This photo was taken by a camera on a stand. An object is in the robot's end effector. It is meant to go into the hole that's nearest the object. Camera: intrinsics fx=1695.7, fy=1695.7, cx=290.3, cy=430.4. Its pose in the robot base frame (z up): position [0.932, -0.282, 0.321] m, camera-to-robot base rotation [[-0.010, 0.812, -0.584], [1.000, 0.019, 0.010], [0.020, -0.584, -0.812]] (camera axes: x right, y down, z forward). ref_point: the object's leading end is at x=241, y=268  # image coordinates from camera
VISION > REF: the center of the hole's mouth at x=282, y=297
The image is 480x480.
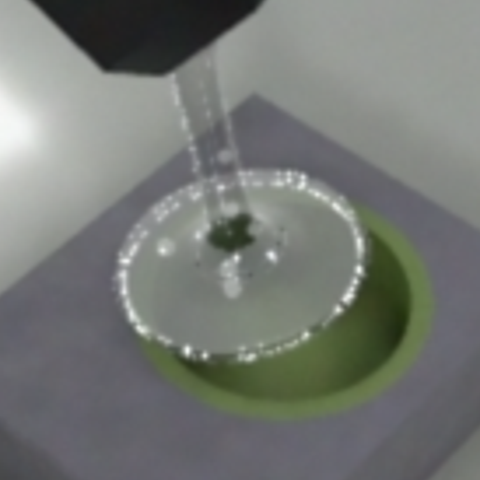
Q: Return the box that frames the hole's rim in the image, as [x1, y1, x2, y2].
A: [152, 202, 411, 401]
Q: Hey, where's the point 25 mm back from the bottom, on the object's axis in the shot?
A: x=221, y=182
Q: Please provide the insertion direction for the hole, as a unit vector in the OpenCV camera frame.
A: [-0.02, 0.58, 0.81]
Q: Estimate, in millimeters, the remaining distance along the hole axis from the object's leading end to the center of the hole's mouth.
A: 5.6 mm
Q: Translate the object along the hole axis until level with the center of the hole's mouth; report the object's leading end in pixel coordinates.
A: x=241, y=285
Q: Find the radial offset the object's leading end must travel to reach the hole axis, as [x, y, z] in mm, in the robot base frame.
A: [3.1, 8.9, 0.0]
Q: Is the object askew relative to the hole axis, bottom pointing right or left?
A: right
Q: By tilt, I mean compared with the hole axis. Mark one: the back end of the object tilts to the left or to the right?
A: left
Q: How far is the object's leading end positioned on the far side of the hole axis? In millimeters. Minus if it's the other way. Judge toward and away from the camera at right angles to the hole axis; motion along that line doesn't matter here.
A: 3.2
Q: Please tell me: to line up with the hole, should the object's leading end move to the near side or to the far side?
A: near side
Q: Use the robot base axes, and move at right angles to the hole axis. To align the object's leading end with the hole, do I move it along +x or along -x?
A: +x
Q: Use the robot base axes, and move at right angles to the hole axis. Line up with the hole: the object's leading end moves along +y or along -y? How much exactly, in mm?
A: +y, 8.9 mm
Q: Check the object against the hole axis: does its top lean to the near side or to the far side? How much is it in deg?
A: far side, 3.8°
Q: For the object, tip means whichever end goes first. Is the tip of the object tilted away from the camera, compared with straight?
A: No
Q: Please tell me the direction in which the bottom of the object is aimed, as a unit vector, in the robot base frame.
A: [0.06, 0.16, -0.99]
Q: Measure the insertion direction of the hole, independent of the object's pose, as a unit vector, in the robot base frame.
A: [0.00, 0.00, -1.00]
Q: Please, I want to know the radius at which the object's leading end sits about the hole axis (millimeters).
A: 9.4 mm
